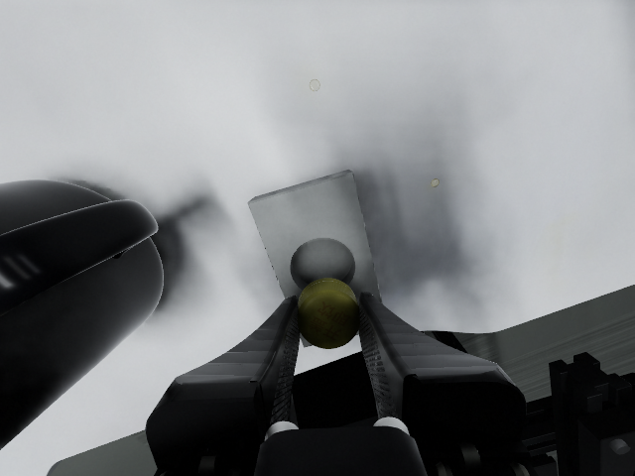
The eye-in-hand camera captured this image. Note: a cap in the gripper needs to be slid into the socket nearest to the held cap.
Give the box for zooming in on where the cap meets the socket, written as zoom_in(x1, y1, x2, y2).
zoom_in(220, 170, 430, 380)
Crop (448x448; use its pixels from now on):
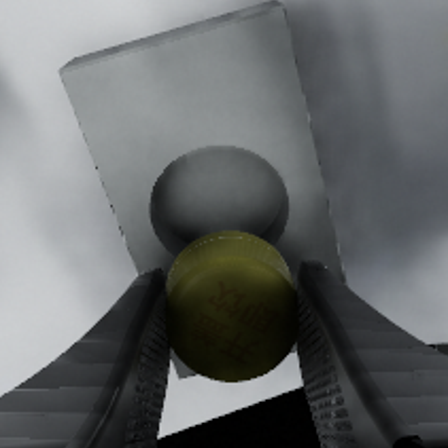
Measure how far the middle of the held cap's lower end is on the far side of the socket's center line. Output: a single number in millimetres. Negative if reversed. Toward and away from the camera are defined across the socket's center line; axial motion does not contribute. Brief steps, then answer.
Leading end at [229, 289], socket at [219, 210]
Gap along the axis ≈ 5.2 mm
Pushed straight in, it lands at [228, 277]
Its miss has a component of 67.1 px away from the camera
Scale that way ≈ 3.45 px/mm
Offset = 67.1 / 3.45 = 19.4 mm
=> 19.4
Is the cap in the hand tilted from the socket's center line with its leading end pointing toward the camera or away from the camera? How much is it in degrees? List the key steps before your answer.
If it were straight, the cap would be seen about 36° from end-on
It's seen about 26° from end-on
Its rear end leans 36 - 26 = 10° toward the camera, so its leading end points away from the camera
=> Away, 10°
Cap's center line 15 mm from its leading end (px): [232, 320]
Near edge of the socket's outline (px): [213, 145]
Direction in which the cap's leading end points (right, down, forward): [-0.01, -0.18, 0.98]
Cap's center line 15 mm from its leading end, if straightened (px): [232, 330]
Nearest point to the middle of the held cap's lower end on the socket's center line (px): [220, 220]
